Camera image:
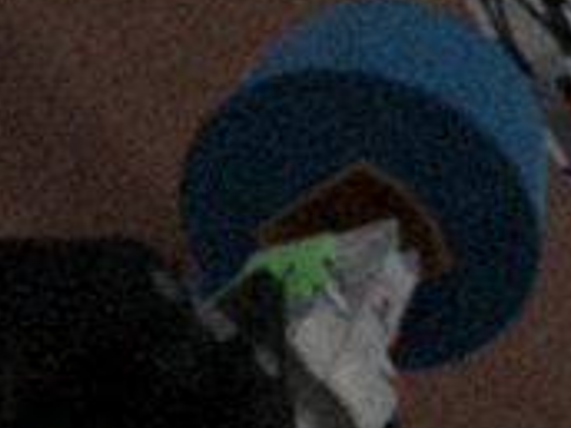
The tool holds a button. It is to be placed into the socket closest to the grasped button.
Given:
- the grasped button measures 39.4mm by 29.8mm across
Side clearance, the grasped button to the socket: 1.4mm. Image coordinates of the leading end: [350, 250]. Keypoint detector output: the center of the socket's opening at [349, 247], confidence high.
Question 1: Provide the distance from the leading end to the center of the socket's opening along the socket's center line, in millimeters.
9 mm
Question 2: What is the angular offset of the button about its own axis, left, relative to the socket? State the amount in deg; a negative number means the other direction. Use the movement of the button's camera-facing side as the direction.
-8.8
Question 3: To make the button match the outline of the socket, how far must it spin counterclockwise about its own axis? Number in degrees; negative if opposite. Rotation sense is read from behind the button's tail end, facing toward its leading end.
8.8
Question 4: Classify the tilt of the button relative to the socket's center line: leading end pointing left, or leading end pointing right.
right
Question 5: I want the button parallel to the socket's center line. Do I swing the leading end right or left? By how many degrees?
left, 5.3 degrees
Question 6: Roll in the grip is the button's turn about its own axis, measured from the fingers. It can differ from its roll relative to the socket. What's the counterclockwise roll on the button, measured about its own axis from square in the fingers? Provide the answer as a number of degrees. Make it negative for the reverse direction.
-7.4
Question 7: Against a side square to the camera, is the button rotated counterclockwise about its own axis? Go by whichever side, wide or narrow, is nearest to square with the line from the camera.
no
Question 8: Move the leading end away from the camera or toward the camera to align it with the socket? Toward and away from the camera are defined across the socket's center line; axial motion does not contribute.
away
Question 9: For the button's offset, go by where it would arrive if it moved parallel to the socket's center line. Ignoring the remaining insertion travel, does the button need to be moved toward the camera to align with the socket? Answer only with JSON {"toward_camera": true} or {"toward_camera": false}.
{"toward_camera": false}
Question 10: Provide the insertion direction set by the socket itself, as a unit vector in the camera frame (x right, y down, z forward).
[0.25, -0.67, 0.69]
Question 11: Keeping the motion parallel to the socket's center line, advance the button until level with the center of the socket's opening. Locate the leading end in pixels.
[358, 229]
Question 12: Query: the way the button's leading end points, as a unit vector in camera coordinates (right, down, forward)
[0.36, -0.70, 0.61]
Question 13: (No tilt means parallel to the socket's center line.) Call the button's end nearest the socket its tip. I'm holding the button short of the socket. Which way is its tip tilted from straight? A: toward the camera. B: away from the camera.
A
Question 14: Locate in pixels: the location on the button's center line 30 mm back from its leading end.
[300, 340]
